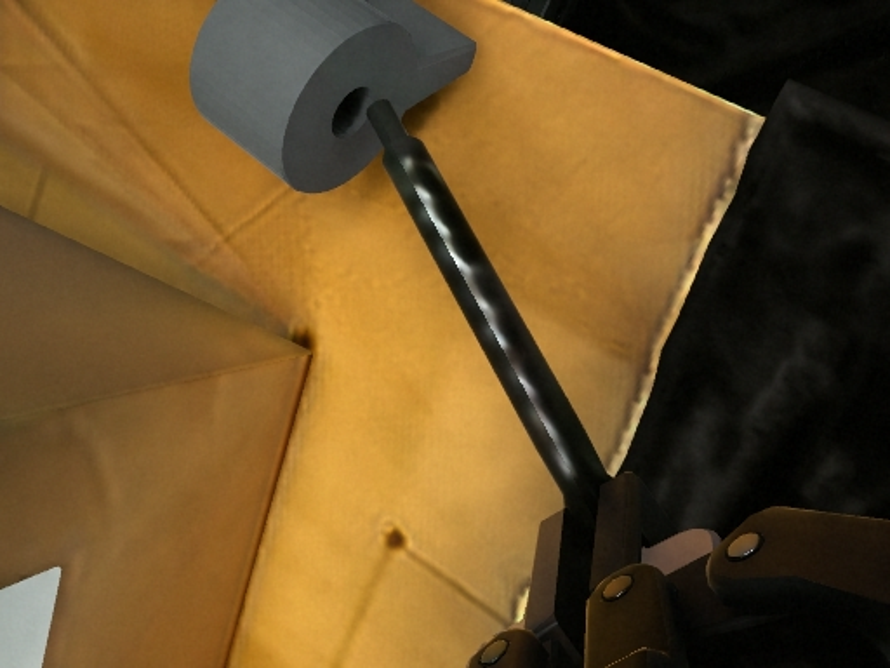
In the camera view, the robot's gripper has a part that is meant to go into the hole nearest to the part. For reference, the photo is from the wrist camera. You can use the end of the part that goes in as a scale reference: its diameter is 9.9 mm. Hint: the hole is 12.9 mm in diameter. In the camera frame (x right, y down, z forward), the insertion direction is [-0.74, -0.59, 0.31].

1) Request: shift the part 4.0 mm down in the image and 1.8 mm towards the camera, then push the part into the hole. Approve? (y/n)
No. Tilt the part's tail end 22° up in the image and 7° away from the camera, pivoting on its leading end. Then make that move, and guide it straight in.
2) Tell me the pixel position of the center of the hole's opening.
[352, 112]
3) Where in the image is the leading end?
[378, 108]
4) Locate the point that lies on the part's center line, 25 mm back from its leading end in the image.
[426, 197]
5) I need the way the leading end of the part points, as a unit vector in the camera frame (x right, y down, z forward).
[-0.44, -0.83, 0.34]
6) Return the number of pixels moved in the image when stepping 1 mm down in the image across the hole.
4.6
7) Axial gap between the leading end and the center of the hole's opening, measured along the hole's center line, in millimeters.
3.7 mm
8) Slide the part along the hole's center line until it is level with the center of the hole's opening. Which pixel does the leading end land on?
[366, 100]
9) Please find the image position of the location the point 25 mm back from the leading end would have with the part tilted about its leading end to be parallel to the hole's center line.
[463, 169]
